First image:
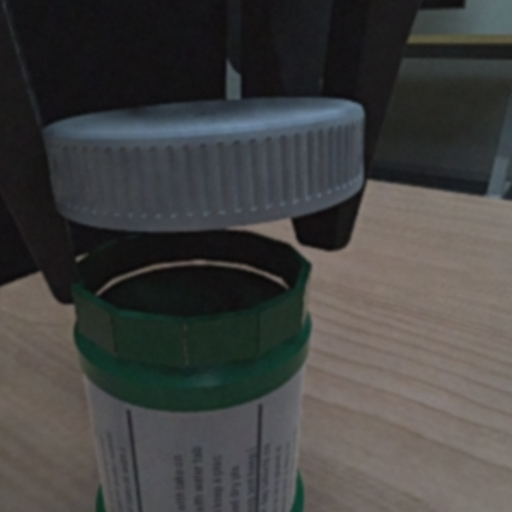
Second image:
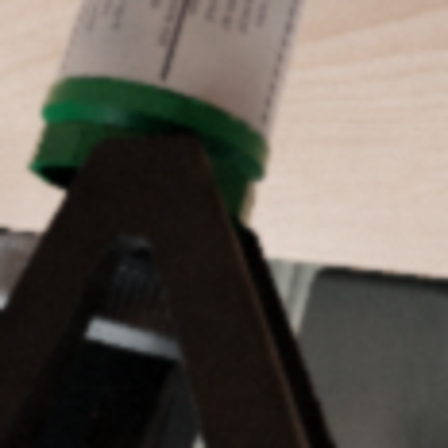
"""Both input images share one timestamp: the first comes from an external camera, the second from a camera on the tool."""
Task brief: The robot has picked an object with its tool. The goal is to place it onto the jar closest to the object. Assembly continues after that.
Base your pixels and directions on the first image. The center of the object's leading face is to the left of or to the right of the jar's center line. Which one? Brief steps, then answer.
Leading end at (210, 183), jar at (193, 264)
Gap along the axis ≈ 11.9 mm
Pushed straight on, it lands at (212, 263)
Its miss has a component of 18.7 px to the right
Scale that way ≈ 6.73 px/mm
Offset = 18.7 / 6.73 = 2.8 mm
So: Right
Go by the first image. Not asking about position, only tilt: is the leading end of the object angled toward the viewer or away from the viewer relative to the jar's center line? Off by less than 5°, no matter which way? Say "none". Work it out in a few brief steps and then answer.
Leading end at (210, 183)
10 mm back along its center line: (203, 106)
If it were straight, that would be at (209, 106)
The difference has a component of 0.1 px away from the viewer
At about 0.78 px/mm, that's 0.1 / 0.78 = 0.1 mm
Its back end leans asin(0.1 / 10) = 1° that way, so its leading end points toward the viewer
So: none
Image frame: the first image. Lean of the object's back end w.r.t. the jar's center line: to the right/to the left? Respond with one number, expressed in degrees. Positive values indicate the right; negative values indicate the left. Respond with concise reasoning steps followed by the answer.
Leading end at (210, 183)
10 mm back along its center line: (203, 106)
If it were straight, that would be at (209, 106)
The difference has a component of 5.6 px to the left
At about 7.73 px/mm, that's 5.6 / 7.73 = 0.7 mm
Its back end leans asin(0.7 / 10) = 4° that way, so its leading end points to the right
So: -4
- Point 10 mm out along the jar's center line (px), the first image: (191, 197)
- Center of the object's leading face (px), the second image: (118, 275)
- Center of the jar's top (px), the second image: (137, 199)
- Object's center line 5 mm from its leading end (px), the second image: (110, 306)
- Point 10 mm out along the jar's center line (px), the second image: (119, 261)
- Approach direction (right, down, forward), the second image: [0.27, -0.96, 0.09]
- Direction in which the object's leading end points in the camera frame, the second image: [0.26, -0.95, 0.17]
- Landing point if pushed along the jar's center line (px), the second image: (139, 203)
